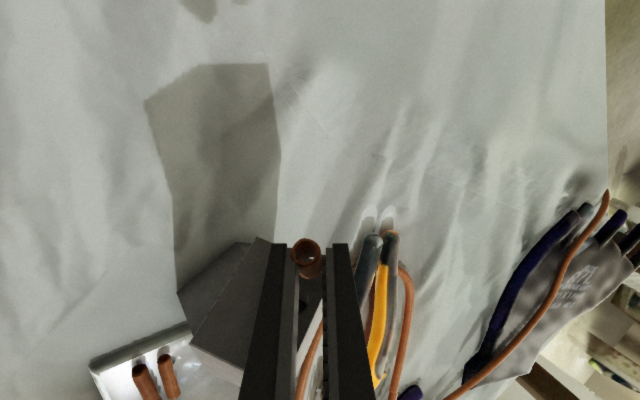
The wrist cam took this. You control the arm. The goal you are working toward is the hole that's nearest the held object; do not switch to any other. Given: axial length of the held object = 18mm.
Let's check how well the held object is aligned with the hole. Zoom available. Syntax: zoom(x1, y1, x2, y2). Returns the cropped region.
zoom(220, 200, 370, 350)
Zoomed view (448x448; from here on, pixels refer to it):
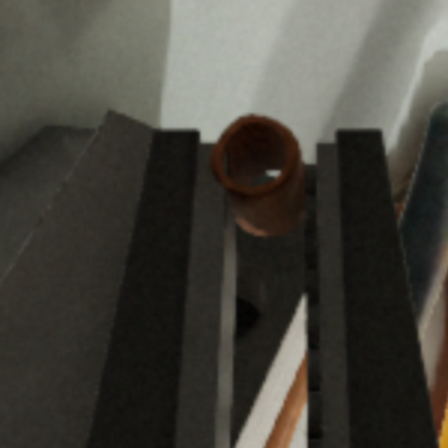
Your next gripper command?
Swing the held object's tail end 8° right and 14° farther from the camera, pivoting on its leading end. Shift the held object 5.5 mm left and 2.5 mm closer to the camera. Then slide it straight in.
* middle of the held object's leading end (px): [274, 200]
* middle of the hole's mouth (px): [220, 301]
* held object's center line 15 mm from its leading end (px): [258, 161]
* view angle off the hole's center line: 22°
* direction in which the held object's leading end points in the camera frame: [0.08, 0.41, 0.91]
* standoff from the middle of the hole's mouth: 22.6 mm
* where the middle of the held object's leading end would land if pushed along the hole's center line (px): [265, 284]
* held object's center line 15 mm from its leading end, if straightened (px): [280, 129]
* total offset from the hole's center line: 6.0 mm
